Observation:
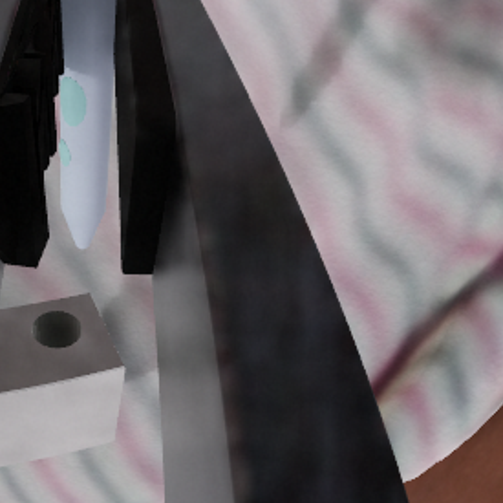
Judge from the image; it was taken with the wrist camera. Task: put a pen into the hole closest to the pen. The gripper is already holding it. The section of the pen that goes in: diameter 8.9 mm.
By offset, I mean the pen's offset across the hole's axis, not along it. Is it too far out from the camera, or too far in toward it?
Too far out from the camera, 5.9 mm.
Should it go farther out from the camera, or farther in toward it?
Farther in toward the camera, 5.9 mm.
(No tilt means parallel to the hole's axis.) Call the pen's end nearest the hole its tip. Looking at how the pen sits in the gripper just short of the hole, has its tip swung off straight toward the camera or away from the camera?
Its tip has swung 9° away from the camera.
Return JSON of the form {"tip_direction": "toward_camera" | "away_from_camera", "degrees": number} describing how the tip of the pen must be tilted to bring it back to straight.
{"tip_direction": "toward_camera", "degrees": 9}
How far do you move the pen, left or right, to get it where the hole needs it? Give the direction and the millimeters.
5.4 mm left
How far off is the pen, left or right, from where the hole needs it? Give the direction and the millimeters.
5.4 mm right
